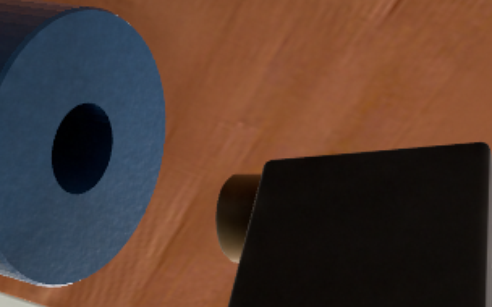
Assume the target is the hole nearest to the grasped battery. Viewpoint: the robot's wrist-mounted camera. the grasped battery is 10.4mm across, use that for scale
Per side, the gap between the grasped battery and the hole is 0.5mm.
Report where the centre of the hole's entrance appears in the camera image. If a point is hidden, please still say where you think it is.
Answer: (83, 148)
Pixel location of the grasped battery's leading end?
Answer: (221, 217)
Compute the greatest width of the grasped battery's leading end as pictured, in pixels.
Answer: 83 px
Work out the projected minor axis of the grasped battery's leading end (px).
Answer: 33 px
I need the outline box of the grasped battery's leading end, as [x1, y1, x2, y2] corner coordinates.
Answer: [204, 176, 238, 258]
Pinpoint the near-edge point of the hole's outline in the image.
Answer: (53, 141)
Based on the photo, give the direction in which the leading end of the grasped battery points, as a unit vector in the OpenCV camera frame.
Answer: [-0.93, 0.02, 0.37]
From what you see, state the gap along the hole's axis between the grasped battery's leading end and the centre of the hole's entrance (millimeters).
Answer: 18 mm
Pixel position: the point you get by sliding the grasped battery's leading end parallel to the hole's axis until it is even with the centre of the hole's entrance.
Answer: (101, 189)
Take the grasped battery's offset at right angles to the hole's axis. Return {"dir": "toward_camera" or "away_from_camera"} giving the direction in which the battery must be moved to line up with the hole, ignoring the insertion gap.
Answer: {"dir": "toward_camera"}
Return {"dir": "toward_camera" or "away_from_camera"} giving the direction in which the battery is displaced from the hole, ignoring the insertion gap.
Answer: {"dir": "away_from_camera"}
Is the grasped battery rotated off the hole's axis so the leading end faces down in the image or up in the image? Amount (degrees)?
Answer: down, 11°
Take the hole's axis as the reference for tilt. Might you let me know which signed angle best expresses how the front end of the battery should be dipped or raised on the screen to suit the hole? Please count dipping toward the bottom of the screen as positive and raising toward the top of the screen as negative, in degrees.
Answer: -11°
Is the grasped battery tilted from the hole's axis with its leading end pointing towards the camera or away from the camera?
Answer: towards
